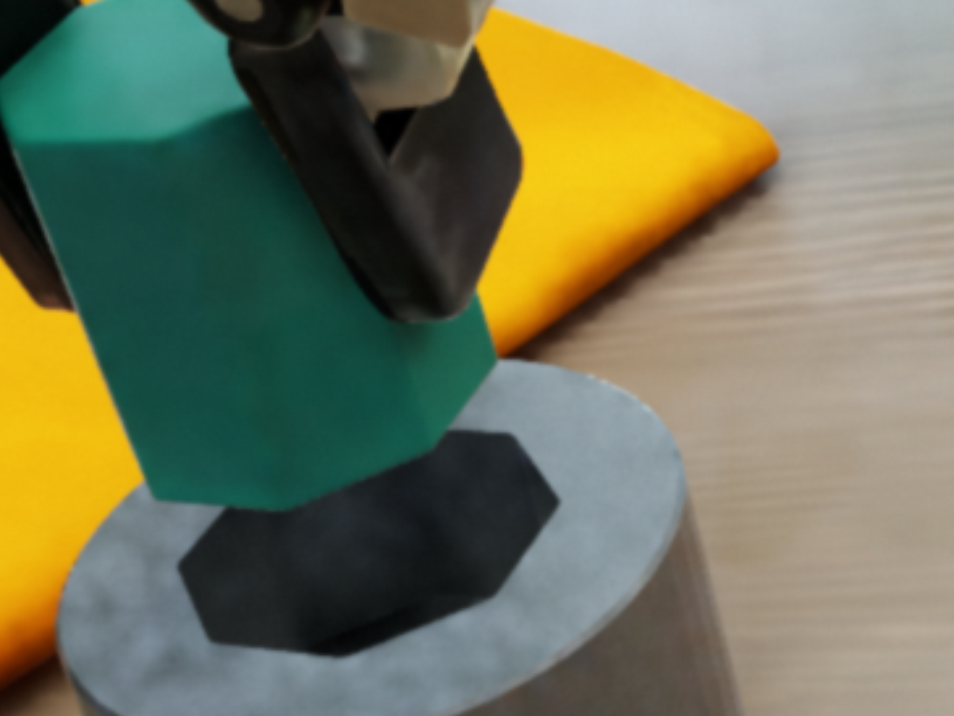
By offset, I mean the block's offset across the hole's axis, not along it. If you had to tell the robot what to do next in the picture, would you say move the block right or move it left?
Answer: I'd say move it right.
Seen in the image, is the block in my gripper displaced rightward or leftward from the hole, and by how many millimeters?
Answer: Leftward, 1.2 mm
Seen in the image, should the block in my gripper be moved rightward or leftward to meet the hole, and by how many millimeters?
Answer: Rightward, 1.2 mm
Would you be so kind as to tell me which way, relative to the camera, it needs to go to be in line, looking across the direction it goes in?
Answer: Toward the camera
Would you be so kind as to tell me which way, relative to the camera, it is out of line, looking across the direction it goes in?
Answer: Away from the camera
